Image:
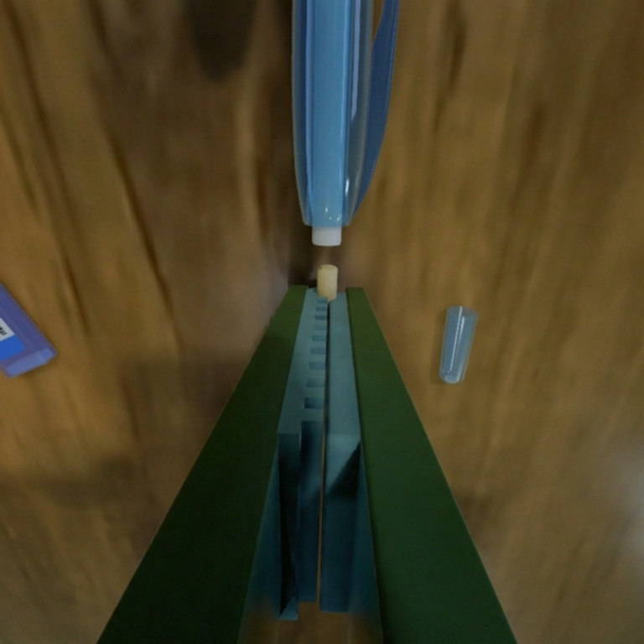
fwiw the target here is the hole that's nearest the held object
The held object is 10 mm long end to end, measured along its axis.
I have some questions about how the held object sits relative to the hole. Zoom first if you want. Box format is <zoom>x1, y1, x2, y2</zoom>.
<zoom>270, 210, 400, 340</zoom>
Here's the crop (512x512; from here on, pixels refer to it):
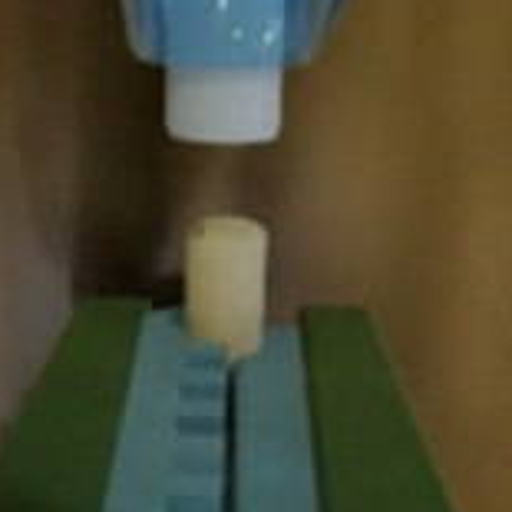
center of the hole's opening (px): (222, 133)
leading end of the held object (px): (227, 226)
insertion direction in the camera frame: [0.02, -0.94, -0.35]
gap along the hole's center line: 6 mm
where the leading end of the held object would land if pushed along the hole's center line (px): (230, 97)
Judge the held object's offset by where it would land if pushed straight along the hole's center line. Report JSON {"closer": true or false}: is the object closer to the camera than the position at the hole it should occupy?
{"closer": false}
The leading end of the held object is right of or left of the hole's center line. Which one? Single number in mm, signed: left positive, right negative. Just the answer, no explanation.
0
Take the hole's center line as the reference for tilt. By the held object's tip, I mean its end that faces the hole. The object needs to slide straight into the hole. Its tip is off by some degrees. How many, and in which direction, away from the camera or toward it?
6 degrees, toward the camera.
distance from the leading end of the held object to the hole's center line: 10 mm
